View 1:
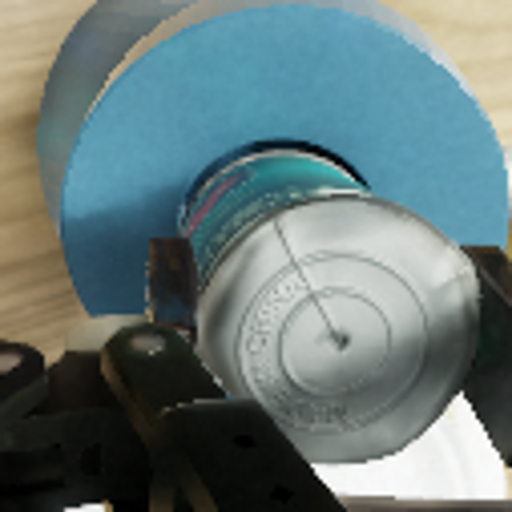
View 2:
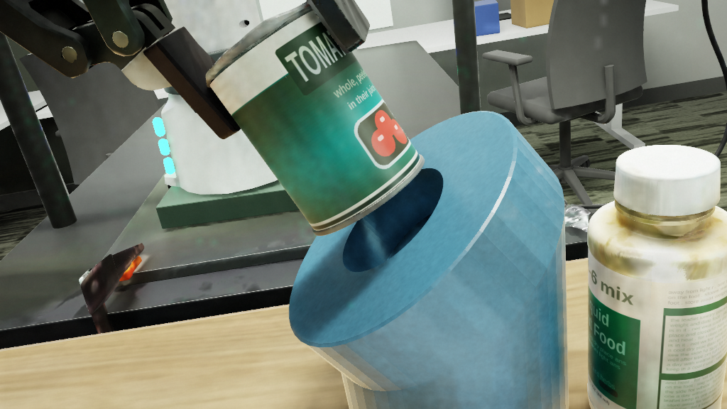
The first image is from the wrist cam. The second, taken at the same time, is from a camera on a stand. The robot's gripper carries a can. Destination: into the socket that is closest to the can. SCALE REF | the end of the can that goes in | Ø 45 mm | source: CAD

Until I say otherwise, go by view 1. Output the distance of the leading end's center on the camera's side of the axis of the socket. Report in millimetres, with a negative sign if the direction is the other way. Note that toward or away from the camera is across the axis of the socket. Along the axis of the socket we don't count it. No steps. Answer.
+1

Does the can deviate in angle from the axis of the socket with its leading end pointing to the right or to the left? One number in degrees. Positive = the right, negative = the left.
-8

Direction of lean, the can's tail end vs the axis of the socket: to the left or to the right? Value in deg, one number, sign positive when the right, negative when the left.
+8

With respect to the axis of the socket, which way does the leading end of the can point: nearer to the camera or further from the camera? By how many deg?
Further, 12°

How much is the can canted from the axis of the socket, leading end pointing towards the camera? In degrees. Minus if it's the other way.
-12
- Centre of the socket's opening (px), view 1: x=276, y=234
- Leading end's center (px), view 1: x=277, y=252
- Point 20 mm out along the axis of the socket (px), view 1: x=277, y=273
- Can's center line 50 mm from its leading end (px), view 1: x=320, y=317
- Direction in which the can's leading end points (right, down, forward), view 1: [0.02, -0.30, 0.95]
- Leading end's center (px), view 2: x=369, y=196
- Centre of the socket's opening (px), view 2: x=390, y=218
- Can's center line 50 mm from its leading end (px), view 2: x=283, y=71
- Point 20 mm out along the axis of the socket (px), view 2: x=351, y=180
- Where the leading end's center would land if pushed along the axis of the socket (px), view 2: x=390, y=216
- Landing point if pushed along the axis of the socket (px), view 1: x=276, y=231
